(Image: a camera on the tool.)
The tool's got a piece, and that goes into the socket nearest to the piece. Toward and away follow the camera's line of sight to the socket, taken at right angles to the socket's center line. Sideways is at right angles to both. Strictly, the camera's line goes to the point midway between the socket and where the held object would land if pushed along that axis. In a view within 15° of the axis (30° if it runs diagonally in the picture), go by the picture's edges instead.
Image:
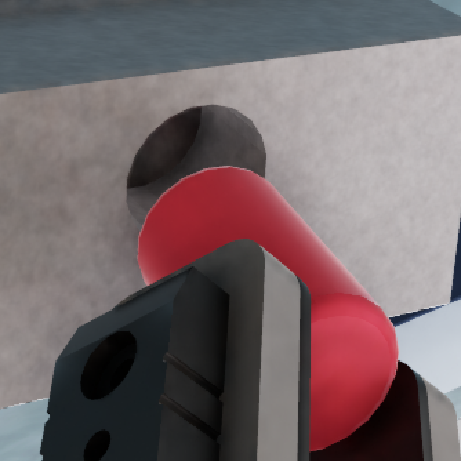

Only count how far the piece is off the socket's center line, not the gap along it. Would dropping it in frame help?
No
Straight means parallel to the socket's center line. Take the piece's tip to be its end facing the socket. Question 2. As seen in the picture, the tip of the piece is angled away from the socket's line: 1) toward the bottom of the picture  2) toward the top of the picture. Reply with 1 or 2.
2
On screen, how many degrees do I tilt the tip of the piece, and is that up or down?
5.4°, down
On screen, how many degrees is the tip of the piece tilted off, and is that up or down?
5.4°, up
